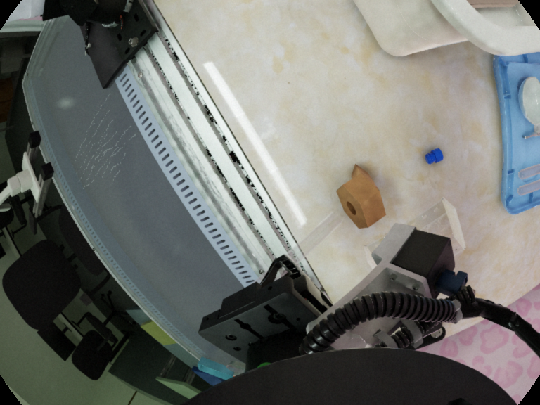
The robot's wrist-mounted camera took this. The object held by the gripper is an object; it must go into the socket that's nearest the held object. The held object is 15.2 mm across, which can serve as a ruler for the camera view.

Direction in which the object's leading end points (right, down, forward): [0.75, -0.65, 0.08]
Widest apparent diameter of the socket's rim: 16 px
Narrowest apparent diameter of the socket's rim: 5 px
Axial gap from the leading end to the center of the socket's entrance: 19 mm
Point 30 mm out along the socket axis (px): (327, 223)
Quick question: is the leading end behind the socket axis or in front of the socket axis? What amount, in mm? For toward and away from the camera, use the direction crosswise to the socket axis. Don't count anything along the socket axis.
Can't tell exactly from this view: probably between 9 mm in front and 5 mm behind. I'd look again from closer, or from another side.
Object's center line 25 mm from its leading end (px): (318, 234)
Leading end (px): (337, 217)
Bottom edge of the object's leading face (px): (342, 222)
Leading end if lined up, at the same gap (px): (336, 217)
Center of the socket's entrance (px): (351, 208)
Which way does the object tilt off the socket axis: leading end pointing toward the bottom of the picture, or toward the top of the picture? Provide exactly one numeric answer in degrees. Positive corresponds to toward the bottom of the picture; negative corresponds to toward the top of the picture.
-11
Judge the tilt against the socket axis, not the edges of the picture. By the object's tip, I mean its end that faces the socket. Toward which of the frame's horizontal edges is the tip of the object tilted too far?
Toward the top edge
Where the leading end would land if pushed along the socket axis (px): (352, 207)
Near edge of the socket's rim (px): (353, 206)
